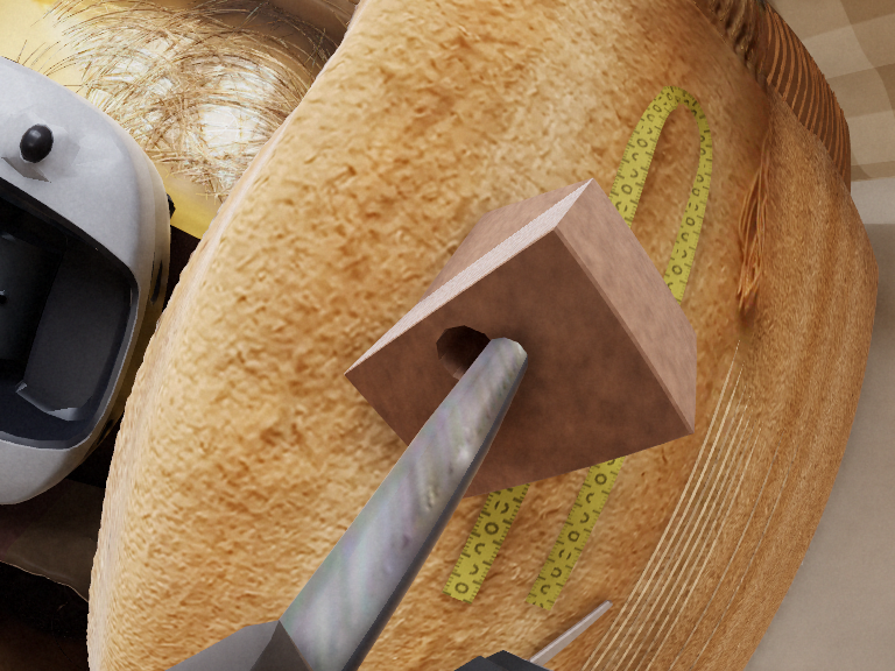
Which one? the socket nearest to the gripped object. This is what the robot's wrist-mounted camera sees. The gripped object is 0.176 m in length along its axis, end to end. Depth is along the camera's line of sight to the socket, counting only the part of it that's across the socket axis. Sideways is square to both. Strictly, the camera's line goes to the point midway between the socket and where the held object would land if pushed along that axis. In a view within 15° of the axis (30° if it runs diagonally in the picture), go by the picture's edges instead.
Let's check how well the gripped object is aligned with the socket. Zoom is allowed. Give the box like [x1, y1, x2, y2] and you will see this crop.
[380, 280, 670, 570]
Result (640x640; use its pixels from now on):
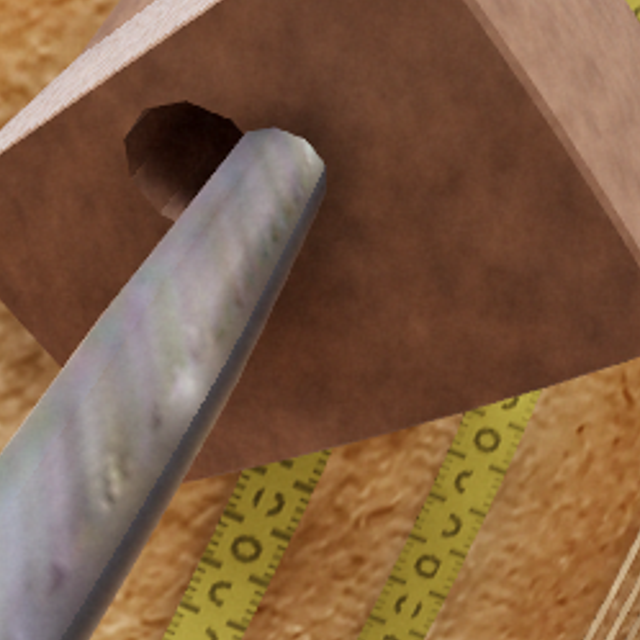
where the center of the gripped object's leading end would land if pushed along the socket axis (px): (293, 148)
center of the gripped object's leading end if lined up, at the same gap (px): (177, 192)
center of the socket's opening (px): (194, 169)
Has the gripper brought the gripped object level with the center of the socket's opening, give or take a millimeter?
no
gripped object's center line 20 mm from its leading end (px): (194, 307)
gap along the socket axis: 4.2 mm
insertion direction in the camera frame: [0.44, -0.51, 0.74]
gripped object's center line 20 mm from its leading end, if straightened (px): (192, 305)
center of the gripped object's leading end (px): (278, 171)
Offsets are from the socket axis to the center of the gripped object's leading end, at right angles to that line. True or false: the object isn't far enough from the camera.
True
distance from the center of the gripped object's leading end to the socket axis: 12.2 mm
